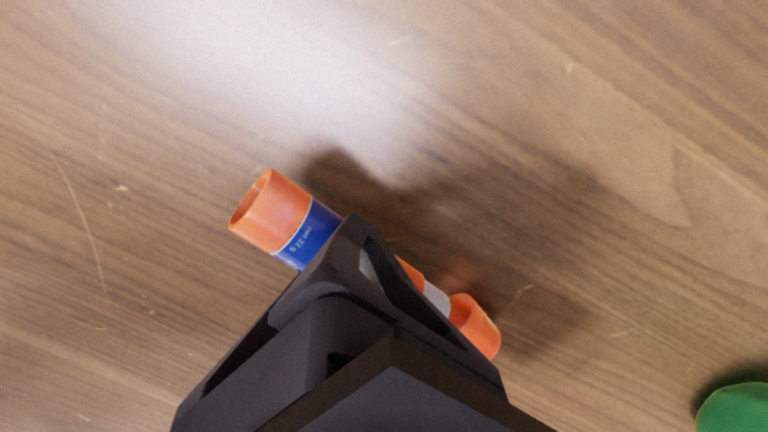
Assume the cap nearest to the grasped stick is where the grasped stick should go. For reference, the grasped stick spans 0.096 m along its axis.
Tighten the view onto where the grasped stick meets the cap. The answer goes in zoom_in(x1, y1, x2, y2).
zoom_in(240, 140, 500, 400)
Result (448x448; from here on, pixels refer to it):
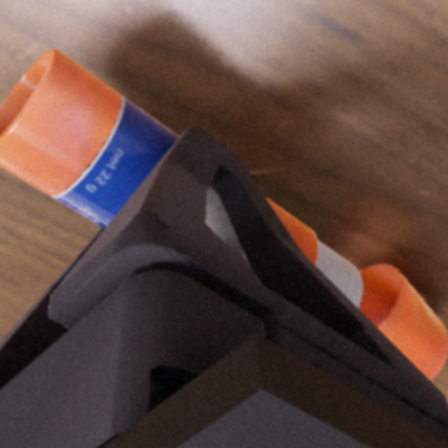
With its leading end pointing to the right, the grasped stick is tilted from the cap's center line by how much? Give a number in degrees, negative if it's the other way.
11
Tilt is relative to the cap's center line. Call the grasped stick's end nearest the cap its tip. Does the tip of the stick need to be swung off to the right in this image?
No.
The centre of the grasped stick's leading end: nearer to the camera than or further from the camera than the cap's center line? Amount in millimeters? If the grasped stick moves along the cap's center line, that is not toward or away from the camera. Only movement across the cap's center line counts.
6.9 mm nearer
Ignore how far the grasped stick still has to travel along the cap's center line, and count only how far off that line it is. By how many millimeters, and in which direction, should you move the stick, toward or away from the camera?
6.9 mm away from the camera
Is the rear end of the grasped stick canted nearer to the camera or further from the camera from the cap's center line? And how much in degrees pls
7 degrees nearer
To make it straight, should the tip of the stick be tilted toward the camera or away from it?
The tip should be tilted 7° toward the camera.
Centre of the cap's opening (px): [361, 301]
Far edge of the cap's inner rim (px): [343, 283]
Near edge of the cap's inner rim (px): [380, 321]
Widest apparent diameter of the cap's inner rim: 90 px
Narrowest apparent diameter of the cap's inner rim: 52 px
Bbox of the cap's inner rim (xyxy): [324, 266, 399, 338]
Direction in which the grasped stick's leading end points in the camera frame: [0.72, 0.54, 0.42]
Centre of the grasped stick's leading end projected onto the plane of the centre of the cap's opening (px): [352, 329]
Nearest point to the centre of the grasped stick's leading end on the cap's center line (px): [337, 275]
